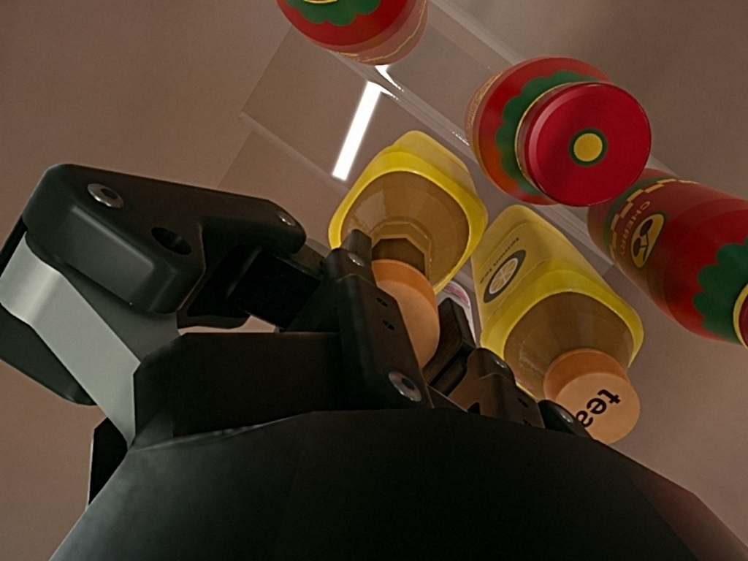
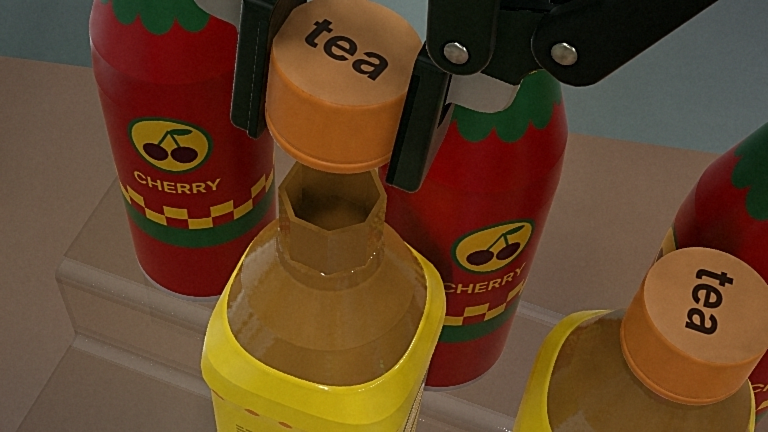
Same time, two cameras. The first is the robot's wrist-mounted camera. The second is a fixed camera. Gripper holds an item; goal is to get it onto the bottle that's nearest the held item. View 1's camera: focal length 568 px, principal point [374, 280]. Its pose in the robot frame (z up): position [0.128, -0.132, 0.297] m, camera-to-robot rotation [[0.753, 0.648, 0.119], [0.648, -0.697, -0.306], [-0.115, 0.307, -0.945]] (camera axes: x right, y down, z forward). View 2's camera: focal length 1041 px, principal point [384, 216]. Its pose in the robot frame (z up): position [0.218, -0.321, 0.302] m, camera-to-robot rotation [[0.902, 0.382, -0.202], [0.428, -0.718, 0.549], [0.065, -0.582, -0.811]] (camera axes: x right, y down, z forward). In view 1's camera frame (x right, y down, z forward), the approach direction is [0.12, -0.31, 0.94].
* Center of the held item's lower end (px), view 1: [385, 306]
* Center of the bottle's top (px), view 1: [395, 267]
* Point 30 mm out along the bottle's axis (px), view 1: [387, 295]
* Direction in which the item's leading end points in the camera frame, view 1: [0.04, -0.31, 0.95]
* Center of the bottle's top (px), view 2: [332, 191]
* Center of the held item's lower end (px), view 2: [338, 119]
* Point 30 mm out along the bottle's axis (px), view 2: [336, 107]
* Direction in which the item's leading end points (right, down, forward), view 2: [-0.14, 0.59, 0.79]
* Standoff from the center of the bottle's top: 31 mm
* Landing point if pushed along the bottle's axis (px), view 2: [334, 204]
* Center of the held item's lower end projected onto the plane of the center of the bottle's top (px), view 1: [393, 277]
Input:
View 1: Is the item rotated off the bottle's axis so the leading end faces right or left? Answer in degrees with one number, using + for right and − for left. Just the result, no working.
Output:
-4.2
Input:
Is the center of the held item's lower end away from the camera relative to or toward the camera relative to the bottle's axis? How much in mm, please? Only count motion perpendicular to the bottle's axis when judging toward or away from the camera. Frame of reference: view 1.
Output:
Away, 4 mm
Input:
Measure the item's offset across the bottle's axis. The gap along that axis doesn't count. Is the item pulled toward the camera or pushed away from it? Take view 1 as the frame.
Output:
pushed
